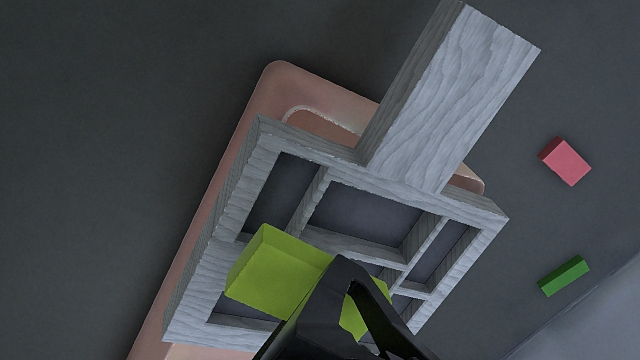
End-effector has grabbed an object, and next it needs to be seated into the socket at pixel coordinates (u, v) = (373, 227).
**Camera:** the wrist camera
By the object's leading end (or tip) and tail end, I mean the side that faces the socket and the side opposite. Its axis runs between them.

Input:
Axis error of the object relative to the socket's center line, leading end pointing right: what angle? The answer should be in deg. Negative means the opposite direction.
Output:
7.3
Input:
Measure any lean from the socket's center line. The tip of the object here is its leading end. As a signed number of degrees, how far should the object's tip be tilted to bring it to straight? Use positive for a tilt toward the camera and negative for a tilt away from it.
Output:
+7.4°
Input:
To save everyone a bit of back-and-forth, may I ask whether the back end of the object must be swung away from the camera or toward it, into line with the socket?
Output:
Away
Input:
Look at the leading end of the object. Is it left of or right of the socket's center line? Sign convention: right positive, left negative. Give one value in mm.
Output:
-33.5
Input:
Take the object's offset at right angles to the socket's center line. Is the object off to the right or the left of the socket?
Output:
It's off to the left.
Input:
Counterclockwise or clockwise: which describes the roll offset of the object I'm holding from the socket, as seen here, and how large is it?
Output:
Clockwise, 6.5°.
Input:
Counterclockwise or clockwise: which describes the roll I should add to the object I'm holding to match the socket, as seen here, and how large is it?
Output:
Counterclockwise, 6.5°.
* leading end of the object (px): (308, 277)
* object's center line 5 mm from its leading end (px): (309, 286)
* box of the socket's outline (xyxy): [297, 179, 445, 267]
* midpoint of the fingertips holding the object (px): (326, 292)
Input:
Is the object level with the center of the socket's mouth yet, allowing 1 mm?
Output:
no
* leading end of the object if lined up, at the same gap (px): (389, 257)
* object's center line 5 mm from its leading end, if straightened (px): (311, 286)
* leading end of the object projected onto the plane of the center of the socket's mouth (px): (298, 245)
